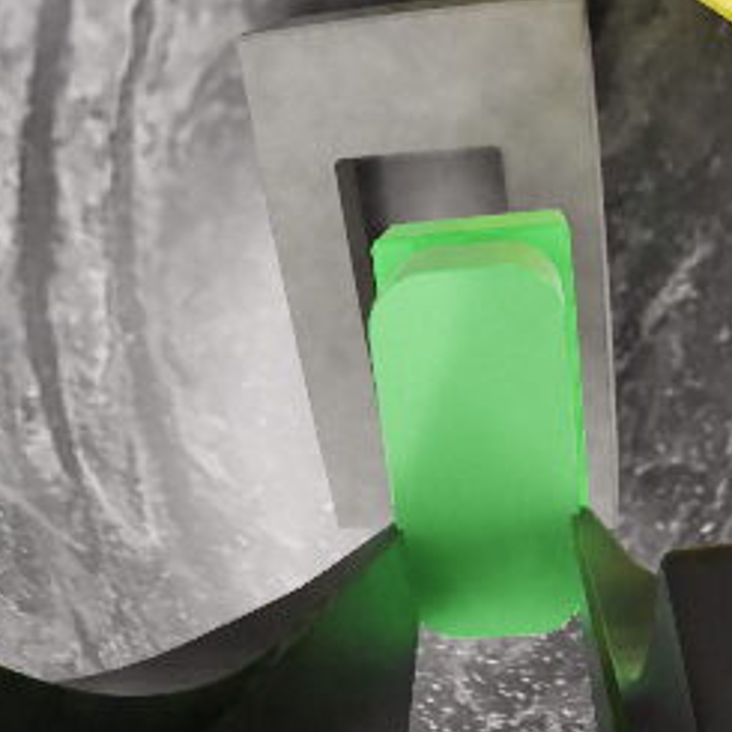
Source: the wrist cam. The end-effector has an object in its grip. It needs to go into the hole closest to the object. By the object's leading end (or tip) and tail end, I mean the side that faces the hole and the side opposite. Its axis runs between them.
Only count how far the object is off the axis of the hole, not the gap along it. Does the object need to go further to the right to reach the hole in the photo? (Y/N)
N

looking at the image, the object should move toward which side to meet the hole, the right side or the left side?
the left side

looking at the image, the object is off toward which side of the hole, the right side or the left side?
the right side

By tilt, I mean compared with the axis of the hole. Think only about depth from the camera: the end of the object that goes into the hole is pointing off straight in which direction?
Away from the camera

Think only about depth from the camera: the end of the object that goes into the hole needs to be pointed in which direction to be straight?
Toward the camera

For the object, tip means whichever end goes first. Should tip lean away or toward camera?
toward
